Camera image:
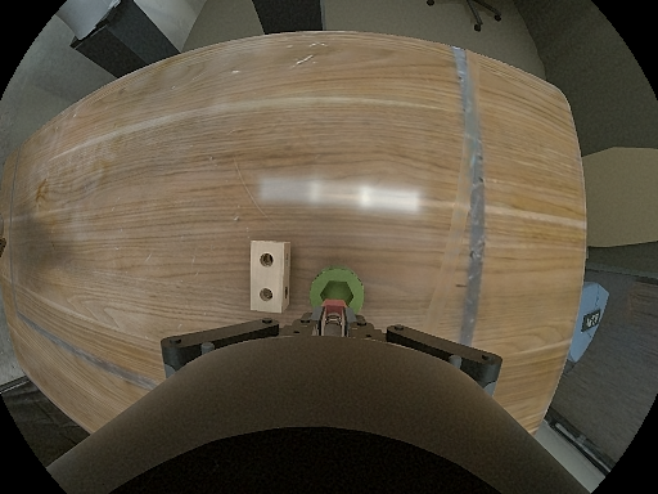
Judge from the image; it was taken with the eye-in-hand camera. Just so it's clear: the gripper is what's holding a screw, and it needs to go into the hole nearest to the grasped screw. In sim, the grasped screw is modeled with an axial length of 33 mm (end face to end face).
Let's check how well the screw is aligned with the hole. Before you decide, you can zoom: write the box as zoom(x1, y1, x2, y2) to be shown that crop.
zoom(290, 240, 420, 370)
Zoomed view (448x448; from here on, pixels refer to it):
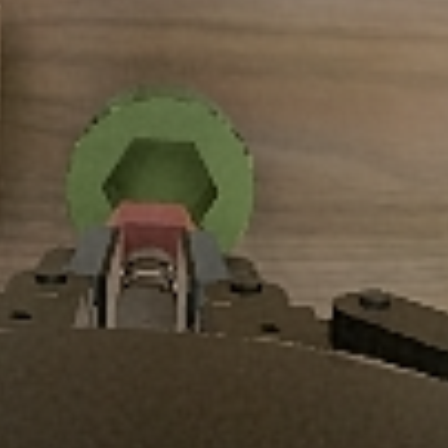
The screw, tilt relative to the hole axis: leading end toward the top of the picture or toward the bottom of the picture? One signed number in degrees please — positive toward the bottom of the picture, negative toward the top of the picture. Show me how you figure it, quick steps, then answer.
Leading end at x=149, y=250
30 mm back along its center line: x=146, y=312
If it were straight, that would be at x=147, y=299
The difference has a component of 13.6 px toward the bottom of the picture
At about 4.99 px/mm, that's 13.6 / 4.99 = 2.7 mm
Its back end leans asin(2.7 / 30) = 5° that way, so its leading end points toward the top of the picture
So: -5
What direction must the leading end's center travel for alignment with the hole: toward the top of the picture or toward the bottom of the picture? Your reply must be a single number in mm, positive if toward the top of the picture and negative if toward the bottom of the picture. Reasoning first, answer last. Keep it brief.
Leading end at x=149, y=250, hole at x=160, y=190
Gap along the axis ≈ 22.8 mm
Pushed straight in, it lands at x=150, y=222
Its miss has a component of 31.9 px toward the bottom of the picture
Scale that way ≈ 3.98 px/mm
Offset = 31.9 / 3.98 = 8.0 mm
So: 8.0
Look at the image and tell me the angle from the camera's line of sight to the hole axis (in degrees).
14 degrees
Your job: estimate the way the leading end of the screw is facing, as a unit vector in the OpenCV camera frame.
[0.04, -0.13, 0.99]
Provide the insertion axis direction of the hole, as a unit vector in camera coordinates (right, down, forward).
[0.03, -0.04, 1.00]
